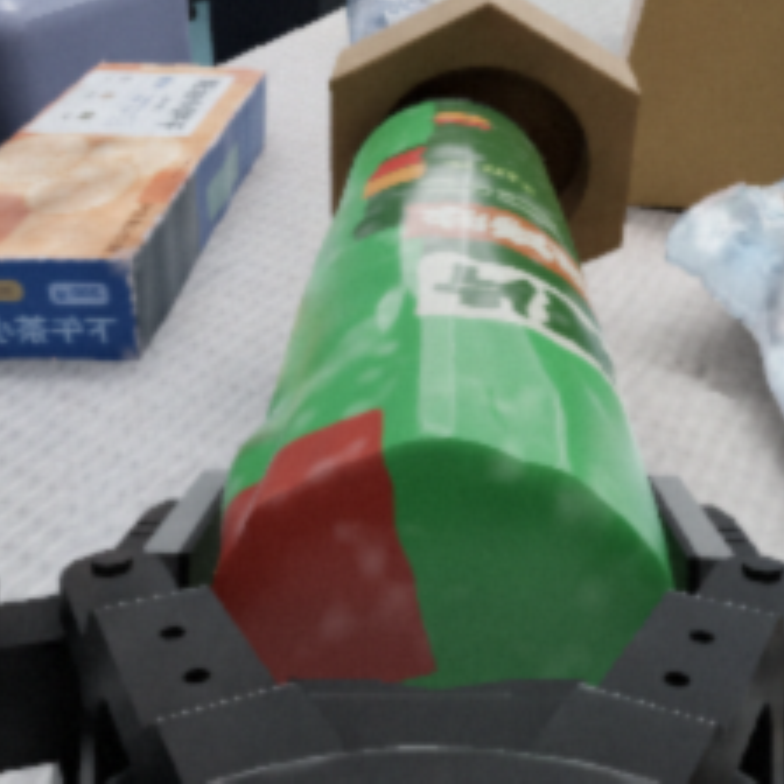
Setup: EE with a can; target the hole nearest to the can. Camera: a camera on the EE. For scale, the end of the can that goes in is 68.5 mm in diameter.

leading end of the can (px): (448, 197)

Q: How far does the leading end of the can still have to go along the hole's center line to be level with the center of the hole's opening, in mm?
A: Hard to tell from this far: probably 0 to 21 mm. A closer look would help.
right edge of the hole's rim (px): (590, 169)
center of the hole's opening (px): (480, 168)

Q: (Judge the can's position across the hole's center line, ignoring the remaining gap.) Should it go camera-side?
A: Yes.

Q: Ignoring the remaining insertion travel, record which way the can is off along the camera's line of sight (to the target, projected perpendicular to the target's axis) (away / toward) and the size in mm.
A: Away, 7 mm
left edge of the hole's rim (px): (371, 166)

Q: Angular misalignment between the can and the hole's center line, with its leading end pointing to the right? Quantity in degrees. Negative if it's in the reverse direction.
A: -1
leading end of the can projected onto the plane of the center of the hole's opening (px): (449, 185)

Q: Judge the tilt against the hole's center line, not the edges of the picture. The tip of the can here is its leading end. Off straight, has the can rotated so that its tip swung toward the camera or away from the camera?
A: Away from the camera

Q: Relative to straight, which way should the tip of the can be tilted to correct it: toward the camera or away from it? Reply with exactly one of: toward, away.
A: toward
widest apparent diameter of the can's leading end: 204 px
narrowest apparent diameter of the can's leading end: 194 px
